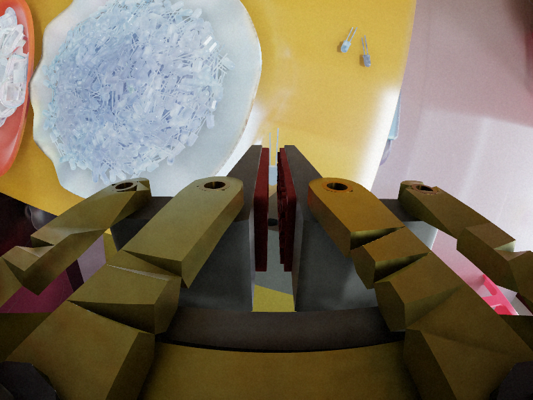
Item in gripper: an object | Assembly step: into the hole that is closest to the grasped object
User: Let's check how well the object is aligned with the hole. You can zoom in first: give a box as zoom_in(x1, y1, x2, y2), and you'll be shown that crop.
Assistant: zoom_in(160, 90, 340, 270)
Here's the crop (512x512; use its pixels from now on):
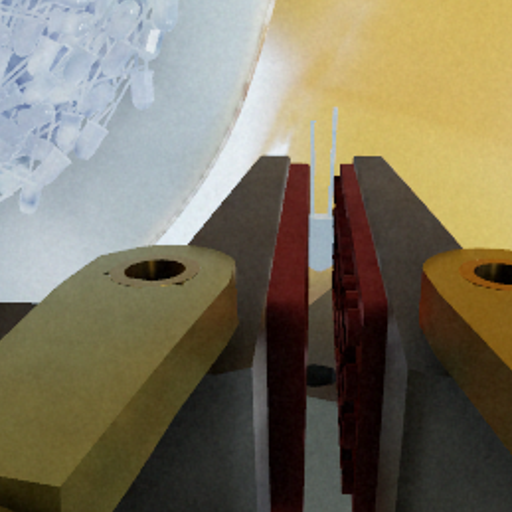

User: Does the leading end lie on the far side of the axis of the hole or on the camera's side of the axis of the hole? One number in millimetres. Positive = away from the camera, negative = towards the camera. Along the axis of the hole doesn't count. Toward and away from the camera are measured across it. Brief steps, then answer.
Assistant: Leading end at (318, 270), hole at (314, 375)
Gap along the axis ≈ 21.1 mm
Pushed straight in, it lands at (315, 391)
Its miss has a component of 16.5 px towards the camera
Scale that way ≈ 2.58 px/mm
Offset = 16.5 / 2.58 = 6.4 mm
So: -6.4

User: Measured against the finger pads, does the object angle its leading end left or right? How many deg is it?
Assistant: left, 2°

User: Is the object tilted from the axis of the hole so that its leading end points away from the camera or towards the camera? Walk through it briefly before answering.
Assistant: If it were straight, the object would be seen about 73° from end-on
It's seen about 77° from end-on
Its tail end leans 77 - 73 = 4° away from the camera, so its leading end points towards the camera
So: towards
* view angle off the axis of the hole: 64°
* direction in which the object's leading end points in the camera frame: [-0.04, 0.96, 0.28]
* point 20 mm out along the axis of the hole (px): (316, 265)
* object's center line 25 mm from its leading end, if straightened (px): (322, 108)
